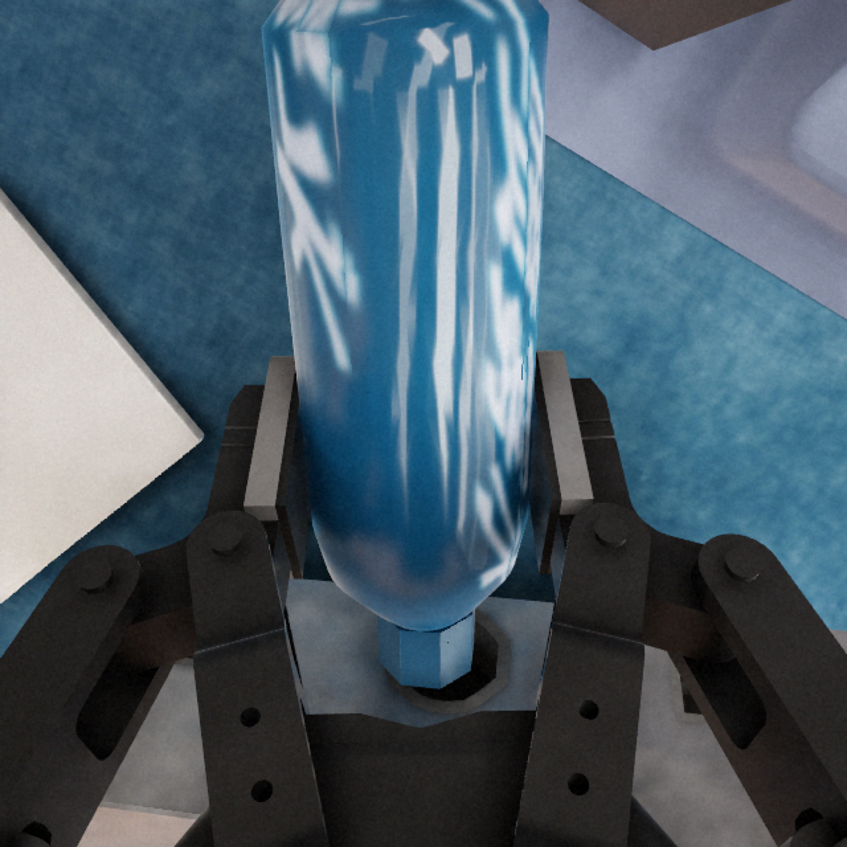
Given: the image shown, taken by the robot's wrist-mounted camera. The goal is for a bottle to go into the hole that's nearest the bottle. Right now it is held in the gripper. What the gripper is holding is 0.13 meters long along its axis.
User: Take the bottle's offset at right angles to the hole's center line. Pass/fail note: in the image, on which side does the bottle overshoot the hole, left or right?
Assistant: Left
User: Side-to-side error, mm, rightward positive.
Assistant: -5 mm
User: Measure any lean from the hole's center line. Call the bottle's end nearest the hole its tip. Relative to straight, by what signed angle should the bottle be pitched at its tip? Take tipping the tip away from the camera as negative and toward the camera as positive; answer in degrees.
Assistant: -9°
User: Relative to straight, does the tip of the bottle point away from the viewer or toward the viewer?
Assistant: toward
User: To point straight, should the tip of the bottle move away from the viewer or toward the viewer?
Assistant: away
